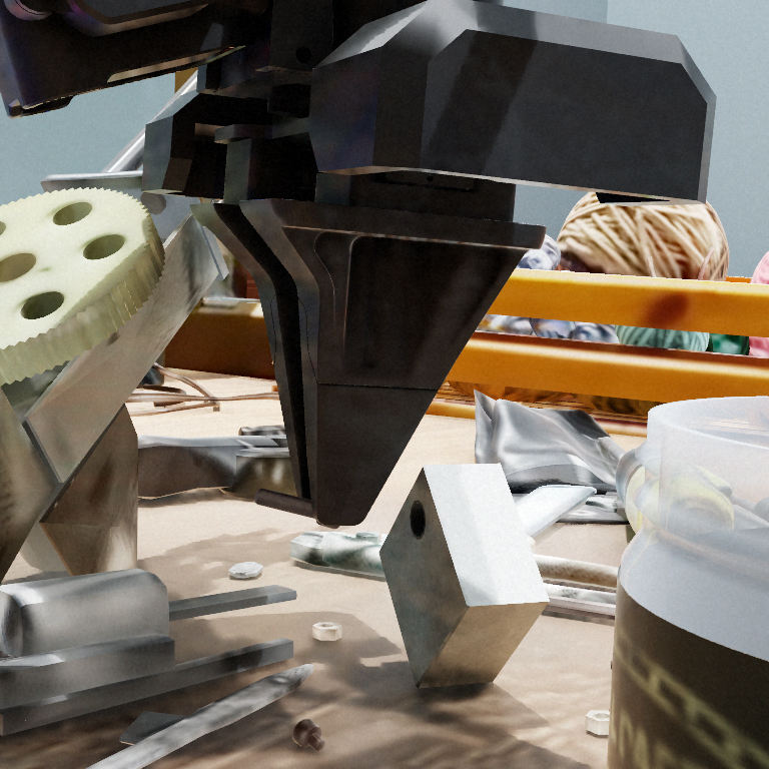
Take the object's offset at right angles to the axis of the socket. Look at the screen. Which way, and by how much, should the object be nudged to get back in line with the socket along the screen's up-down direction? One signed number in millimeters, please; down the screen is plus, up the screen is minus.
+2 mm
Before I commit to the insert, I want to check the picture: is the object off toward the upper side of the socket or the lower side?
It's off toward the upper side in the picture.
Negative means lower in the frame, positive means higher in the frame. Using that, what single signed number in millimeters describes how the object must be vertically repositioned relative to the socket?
-2 mm
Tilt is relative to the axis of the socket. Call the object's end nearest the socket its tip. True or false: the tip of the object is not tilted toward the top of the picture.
True
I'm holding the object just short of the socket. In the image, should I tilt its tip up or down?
Up
